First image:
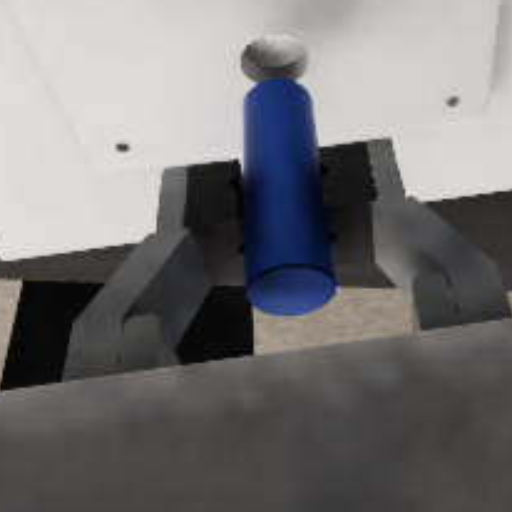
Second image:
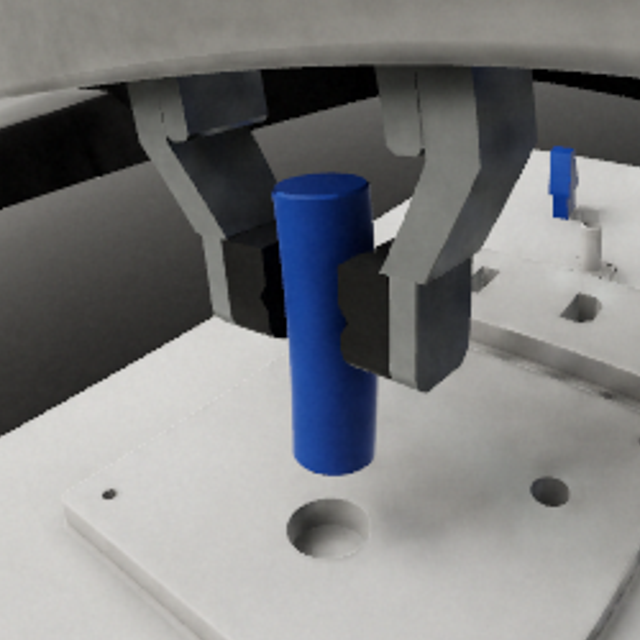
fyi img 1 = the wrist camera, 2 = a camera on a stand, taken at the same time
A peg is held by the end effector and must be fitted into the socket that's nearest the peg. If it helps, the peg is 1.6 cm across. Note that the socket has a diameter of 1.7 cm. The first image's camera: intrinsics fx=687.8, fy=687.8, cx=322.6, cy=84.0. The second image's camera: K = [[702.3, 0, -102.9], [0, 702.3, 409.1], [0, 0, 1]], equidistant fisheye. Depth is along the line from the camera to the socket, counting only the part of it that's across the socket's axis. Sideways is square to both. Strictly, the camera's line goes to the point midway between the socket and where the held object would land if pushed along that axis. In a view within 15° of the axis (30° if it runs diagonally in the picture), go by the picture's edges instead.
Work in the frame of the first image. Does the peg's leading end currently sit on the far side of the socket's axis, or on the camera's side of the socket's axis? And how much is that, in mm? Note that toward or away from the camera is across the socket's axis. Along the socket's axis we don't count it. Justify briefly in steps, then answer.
The first image: leading end at (277, 104), socket at (275, 61)
The second image: leading end at (334, 452), socket at (328, 526)
Let g be the gap along the axis, d the offset away from the first image's camera, and s the offset to the right in the first image
s ≈ -0.4 mm
In the first image it looks 9.7 mm out along the axis: 0.68 g + 0.74 d = 9.7
In the second image it looks 13.5 mm out along the axis: 0.74 g - 0.48 d - 0.48 s = 13.5
Solving: g = 16.6 mm, d = -2.1 mm
Final answer: camera's side, 2.1 mm
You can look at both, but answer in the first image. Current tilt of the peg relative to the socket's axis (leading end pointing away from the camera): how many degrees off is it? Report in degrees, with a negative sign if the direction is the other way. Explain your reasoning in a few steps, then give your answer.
If it were straight, the peg would be seen about 46° from end-on
It's seen about 42° from end-on
Its rear end leans 46 - 42 = 4° towards the camera, so its leading end points away from the camera
Final answer: 4
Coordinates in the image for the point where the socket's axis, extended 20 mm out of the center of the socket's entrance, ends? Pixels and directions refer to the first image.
(280, 121)
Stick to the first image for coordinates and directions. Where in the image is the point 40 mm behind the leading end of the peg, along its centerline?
(288, 250)
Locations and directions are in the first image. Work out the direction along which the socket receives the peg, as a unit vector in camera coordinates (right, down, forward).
[-0.11, -0.70, 0.71]
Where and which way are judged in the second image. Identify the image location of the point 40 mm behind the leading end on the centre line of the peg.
(326, 238)
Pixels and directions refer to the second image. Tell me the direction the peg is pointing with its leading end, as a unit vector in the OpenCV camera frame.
[0.30, 0.86, 0.41]
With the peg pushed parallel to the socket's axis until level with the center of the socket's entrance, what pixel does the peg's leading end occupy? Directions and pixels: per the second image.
(334, 520)
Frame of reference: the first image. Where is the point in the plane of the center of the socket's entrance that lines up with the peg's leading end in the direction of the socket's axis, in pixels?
(273, 55)
